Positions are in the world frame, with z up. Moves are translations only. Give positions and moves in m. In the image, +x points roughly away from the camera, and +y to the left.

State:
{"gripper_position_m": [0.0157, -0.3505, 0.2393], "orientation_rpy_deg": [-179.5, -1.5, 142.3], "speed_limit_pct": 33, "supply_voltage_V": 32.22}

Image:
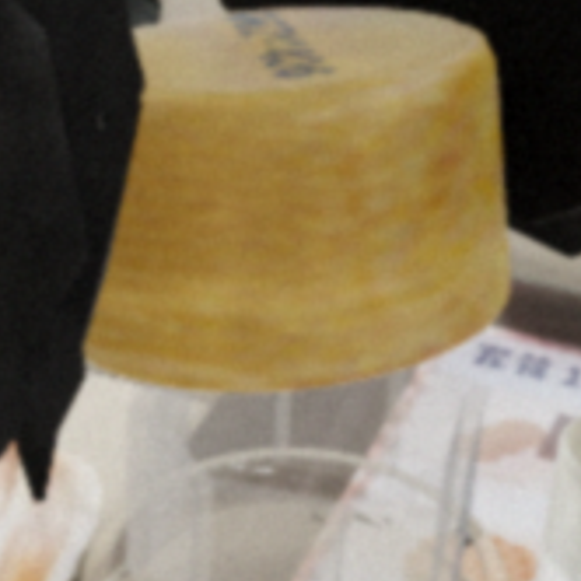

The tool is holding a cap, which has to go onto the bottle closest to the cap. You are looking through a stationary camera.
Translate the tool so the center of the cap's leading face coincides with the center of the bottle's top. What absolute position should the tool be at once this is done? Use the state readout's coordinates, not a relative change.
[0.0137, -0.3529, 0.2334]
